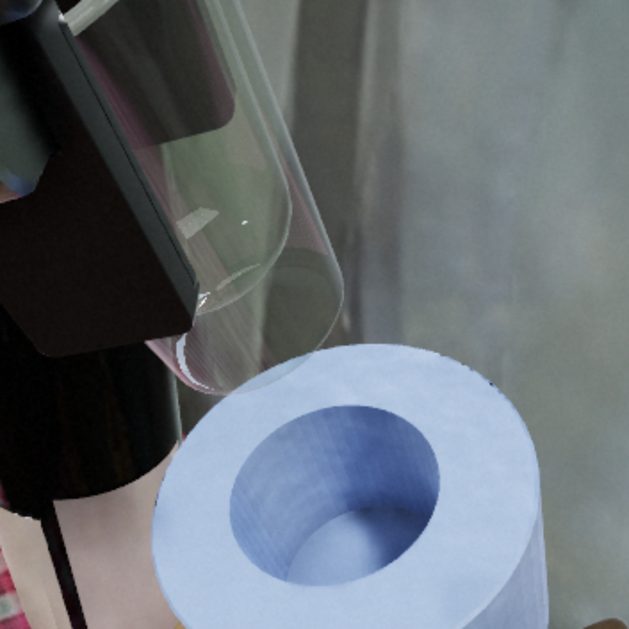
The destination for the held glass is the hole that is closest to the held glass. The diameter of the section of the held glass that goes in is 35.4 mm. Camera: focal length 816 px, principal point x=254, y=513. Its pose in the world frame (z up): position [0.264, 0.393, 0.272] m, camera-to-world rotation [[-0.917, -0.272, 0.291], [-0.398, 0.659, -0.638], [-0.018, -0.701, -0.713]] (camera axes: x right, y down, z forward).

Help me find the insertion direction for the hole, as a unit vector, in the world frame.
[-0.20, -0.28, -0.94]
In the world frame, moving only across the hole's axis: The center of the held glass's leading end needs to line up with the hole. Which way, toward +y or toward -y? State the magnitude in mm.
+y, 14.6 mm
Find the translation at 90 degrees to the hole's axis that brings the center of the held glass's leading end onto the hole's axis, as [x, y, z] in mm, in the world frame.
[-11.5, 14.6, -1.9]
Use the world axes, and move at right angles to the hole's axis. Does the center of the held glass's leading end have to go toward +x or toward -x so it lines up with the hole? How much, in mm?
-x, 11.5 mm
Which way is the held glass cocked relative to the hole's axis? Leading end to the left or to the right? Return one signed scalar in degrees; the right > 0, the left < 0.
7
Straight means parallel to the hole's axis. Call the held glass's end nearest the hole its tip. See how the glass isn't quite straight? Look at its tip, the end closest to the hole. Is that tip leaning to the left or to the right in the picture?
Right
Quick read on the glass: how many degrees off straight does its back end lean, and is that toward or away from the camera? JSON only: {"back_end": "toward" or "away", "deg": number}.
{"back_end": "away", "deg": 3}
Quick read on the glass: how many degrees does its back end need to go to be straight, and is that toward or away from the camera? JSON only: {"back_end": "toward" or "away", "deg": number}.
{"back_end": "toward", "deg": 3}
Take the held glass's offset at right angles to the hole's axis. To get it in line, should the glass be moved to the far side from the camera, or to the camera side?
To the camera side, 18.7 mm.
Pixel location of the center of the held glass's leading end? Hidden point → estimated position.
x=259, y=325
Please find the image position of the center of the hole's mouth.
x=330, y=489
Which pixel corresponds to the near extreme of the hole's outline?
x=368, y=575
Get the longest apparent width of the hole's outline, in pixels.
217 px
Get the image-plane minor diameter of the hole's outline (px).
173 px
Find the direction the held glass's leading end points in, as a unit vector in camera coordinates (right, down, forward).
[0.44, 0.51, 0.73]
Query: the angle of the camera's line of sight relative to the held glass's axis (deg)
53 deg
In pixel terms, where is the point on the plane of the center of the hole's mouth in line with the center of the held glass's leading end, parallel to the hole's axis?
x=298, y=414
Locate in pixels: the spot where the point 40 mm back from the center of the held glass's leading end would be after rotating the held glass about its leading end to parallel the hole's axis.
x=155, y=91
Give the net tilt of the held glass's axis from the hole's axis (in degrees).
8 deg
